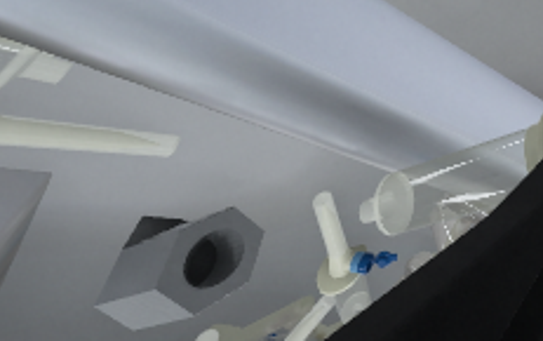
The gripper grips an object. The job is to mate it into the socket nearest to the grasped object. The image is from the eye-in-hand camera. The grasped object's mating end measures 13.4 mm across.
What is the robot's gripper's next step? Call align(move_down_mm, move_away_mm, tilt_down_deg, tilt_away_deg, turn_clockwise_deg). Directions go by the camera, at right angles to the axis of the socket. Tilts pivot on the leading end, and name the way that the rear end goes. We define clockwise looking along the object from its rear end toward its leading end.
align(0.2, 6.4, 0, -14, 0)
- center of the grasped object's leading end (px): [366, 211]
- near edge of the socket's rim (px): [183, 266]
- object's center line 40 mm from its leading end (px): [523, 163]
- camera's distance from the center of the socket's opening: 19.0 cm
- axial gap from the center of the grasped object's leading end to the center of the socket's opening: 75 mm
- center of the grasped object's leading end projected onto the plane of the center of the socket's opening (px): [188, 264]
